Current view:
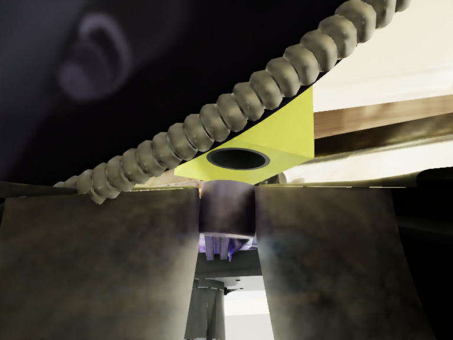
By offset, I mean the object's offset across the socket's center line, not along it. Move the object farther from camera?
Yes
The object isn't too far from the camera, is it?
No, it isn't.
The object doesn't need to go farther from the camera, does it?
Yes, it does.
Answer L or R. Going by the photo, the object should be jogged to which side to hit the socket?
R
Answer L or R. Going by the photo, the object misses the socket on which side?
L
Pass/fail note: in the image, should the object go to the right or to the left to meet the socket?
To the right
